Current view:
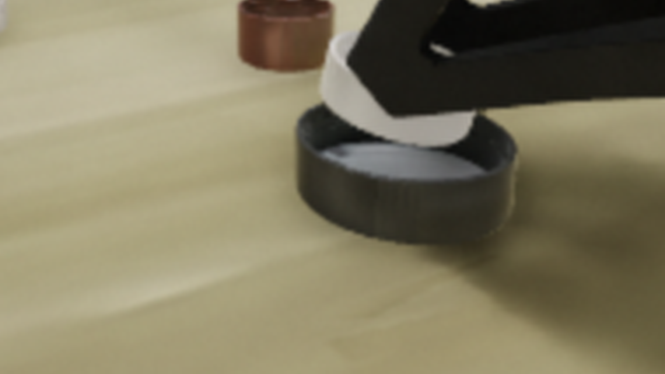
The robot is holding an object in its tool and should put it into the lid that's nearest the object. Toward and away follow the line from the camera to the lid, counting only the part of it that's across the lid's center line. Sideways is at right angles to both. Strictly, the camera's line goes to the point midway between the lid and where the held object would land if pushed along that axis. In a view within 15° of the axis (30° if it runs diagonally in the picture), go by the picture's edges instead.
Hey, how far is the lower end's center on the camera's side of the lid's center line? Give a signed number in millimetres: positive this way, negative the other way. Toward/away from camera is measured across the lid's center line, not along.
0
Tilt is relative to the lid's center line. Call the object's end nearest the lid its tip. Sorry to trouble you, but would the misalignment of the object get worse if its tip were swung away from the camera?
Yes
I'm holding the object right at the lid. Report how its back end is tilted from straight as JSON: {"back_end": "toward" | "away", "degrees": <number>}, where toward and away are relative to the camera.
{"back_end": "toward", "degrees": 4}
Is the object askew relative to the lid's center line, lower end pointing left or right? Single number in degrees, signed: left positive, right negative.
12
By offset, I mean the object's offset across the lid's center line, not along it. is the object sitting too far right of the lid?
no
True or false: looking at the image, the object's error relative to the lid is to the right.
False
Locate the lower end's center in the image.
(391, 107)
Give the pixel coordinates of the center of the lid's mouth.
(401, 133)
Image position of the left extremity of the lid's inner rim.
(300, 123)
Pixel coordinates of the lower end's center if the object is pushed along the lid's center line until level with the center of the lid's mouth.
(390, 131)
